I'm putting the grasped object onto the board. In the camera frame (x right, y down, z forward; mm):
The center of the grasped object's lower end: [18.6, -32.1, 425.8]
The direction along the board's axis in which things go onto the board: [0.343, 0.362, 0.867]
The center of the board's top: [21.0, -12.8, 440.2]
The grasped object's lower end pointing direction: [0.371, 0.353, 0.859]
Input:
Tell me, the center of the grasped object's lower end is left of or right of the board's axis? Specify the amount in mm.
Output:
Right, 5 mm

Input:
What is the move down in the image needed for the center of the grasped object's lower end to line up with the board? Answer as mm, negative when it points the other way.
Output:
12

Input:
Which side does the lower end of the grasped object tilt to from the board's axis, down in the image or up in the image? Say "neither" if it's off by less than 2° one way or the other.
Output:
neither

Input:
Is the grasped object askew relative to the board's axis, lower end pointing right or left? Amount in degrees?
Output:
Right, 2°
